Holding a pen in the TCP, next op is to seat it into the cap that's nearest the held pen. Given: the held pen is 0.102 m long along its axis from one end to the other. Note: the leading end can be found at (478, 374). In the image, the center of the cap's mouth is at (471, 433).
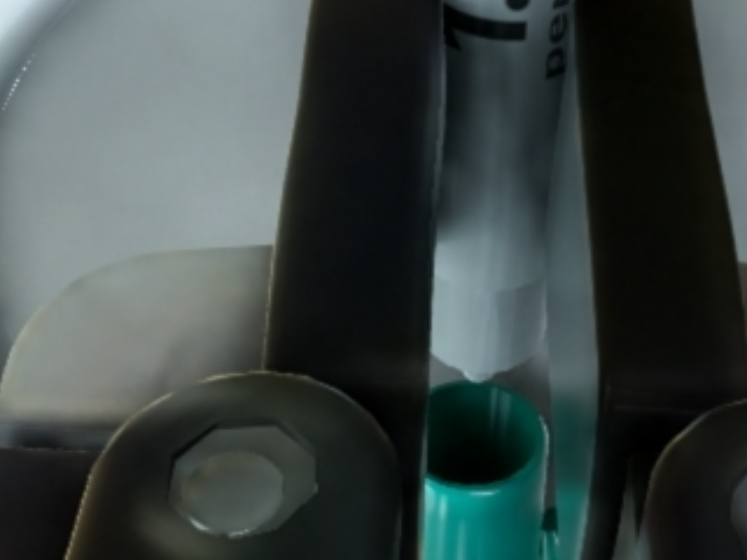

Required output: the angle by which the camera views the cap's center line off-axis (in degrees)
43°

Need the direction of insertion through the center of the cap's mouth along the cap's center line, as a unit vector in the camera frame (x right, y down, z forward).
[-0.07, 0.80, 0.60]

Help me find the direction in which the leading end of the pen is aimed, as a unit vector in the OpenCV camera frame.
[-0.08, 0.69, 0.72]

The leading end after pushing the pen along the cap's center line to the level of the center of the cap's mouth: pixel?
(475, 436)

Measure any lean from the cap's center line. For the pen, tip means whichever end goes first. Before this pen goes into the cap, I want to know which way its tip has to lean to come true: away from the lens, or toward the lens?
Toward the lens

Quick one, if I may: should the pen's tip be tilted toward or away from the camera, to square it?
Toward

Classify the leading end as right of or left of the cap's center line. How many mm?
0 mm

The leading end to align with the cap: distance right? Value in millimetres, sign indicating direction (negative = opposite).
0
